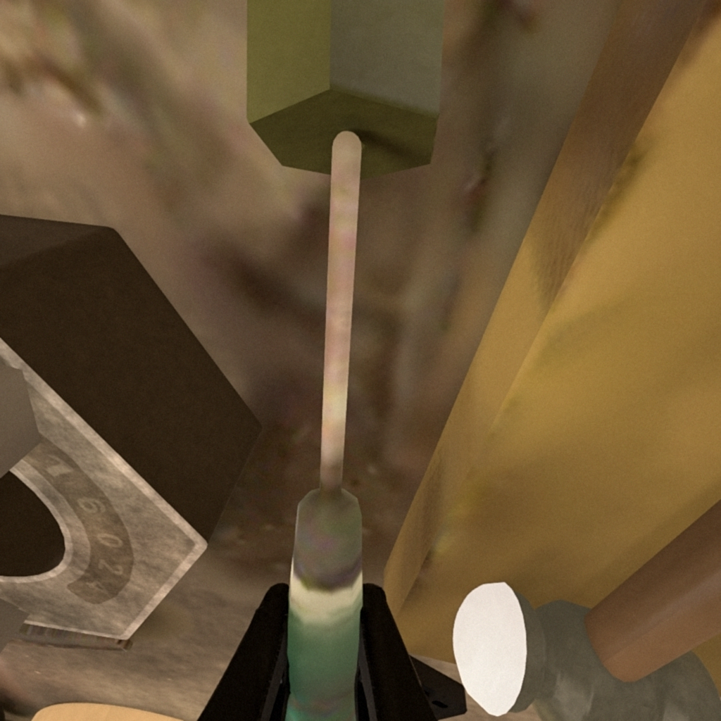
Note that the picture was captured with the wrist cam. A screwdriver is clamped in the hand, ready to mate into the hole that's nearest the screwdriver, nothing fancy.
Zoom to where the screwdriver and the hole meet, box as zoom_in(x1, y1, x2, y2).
zoom_in(190, 0, 580, 390)
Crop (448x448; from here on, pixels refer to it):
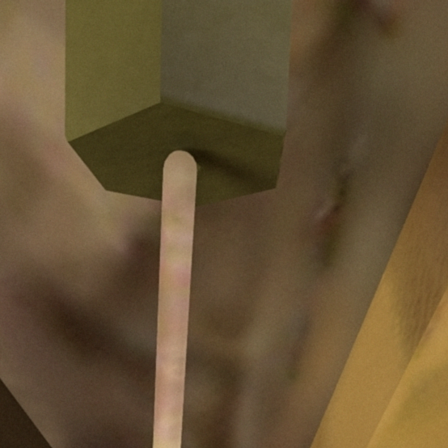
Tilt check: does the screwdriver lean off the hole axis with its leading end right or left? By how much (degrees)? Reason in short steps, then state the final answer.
Leading end at [181, 150]
30 mm back along its center line: [169, 396]
If it were straight, that would be at [174, 407]
The difference has a component of 5.8 px left
At about 7.65 px/mm, that's 5.8 / 7.65 = 0.8 mm
Its tail end leans asin(0.8 / 30) = 2° that way, so its leading end points right
Answer: 2 deg right
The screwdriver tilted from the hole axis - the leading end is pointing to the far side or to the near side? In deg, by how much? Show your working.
If it were straight, the screwdriver would be seen about 65° from end-on
It's seen about 79° from end-on
Its tail end leans 79 - 65 = 14° to the far side, so its leading end points to the near side
Answer: 14 deg to the near side
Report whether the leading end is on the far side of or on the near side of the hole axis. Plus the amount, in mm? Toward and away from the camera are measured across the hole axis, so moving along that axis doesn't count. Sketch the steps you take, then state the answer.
Leading end at [181, 150], hole at [181, 167]
Gap along the axis ≈ 0.5 mm
Pushed straight in, it lands at [181, 146]
Its miss has a component of 21.2 px to the near side
Scale that way ≈ 3.8 px/mm
Offset = 21.2 / 3.8 = 5.6 mm
Answer: 5.6 mm to the near side
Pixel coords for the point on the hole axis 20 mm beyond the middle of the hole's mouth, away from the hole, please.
[177, 324]
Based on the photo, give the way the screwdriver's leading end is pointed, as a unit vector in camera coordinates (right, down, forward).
[0.07, -0.94, -0.33]
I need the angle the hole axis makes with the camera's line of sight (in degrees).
67
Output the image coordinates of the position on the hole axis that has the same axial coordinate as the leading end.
[181, 171]
